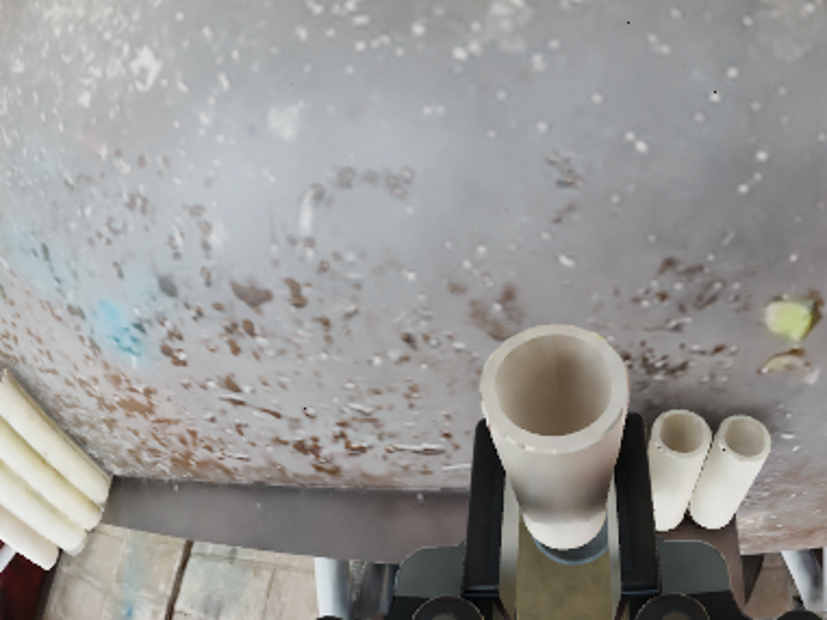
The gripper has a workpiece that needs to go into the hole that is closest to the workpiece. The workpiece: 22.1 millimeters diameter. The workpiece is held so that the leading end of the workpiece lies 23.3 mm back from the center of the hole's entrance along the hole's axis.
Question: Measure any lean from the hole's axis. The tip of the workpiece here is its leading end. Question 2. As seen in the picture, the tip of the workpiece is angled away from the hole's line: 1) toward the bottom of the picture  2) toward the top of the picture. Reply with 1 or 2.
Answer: 1
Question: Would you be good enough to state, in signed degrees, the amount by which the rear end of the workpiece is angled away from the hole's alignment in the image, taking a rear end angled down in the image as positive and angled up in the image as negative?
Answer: -6°
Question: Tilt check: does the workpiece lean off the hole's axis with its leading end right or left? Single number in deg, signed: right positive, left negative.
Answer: 0
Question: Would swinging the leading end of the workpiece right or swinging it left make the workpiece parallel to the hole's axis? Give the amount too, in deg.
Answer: 0°
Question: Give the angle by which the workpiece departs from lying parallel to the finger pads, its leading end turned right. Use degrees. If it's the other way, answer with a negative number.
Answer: 0
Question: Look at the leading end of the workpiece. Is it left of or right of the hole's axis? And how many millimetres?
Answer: 2.3 mm left
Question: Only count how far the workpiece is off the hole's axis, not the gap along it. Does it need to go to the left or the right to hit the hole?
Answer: right
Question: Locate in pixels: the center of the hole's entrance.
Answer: (573, 520)
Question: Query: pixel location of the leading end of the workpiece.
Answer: (564, 509)
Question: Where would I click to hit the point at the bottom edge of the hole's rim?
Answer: (574, 561)
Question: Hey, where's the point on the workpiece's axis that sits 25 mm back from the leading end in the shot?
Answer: (561, 476)
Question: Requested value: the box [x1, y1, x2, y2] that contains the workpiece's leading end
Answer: [522, 470, 606, 549]
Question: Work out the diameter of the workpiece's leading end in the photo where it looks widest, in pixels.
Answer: 83
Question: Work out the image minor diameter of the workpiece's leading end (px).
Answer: 78
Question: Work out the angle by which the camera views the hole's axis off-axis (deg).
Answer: 9
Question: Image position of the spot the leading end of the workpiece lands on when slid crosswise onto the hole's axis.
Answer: (573, 506)
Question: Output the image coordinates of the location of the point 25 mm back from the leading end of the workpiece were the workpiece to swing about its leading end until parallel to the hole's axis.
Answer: (561, 487)
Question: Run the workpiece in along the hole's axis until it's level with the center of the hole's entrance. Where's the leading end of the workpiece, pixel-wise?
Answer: (566, 522)
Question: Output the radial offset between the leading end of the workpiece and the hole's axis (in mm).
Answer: 2.4
